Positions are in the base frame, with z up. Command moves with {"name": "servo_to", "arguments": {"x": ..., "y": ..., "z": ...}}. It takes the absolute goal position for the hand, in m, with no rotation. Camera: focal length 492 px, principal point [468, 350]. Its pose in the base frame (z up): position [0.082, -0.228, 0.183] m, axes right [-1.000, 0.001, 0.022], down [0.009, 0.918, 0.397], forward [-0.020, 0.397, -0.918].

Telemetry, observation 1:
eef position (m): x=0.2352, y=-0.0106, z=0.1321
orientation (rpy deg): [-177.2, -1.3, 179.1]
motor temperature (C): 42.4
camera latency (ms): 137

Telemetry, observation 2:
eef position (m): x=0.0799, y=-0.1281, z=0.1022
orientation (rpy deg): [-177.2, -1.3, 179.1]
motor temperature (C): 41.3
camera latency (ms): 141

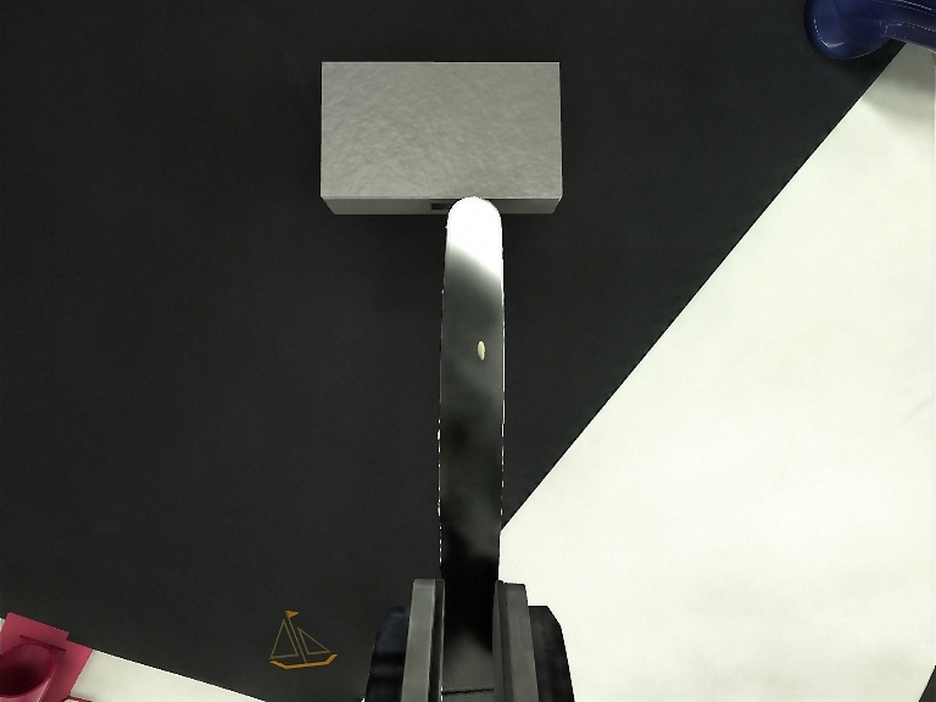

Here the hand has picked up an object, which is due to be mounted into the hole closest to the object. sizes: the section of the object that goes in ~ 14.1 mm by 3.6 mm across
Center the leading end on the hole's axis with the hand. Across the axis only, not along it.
{"name": "servo_to", "arguments": {"x": 0.0826, "y": -0.1245, "z": 0.0951}}
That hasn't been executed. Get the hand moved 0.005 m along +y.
{"name": "servo_to", "arguments": {"x": 0.0799, "y": -0.1231, "z": 0.1022}}
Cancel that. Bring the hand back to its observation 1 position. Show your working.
Now at x=0.0799, y=-0.1281, z=0.1022
Move by x=0.1553, y=0.1175, z=0.0299
x: 0.0799 + 0.1553 = 0.2352
y: -0.1281 + 0.1175 = -0.0106
z: 0.1022 + 0.0299 = 0.1321
Final answer: {"name": "servo_to", "arguments": {"x": 0.2352, "y": -0.0106, "z": 0.1321}}
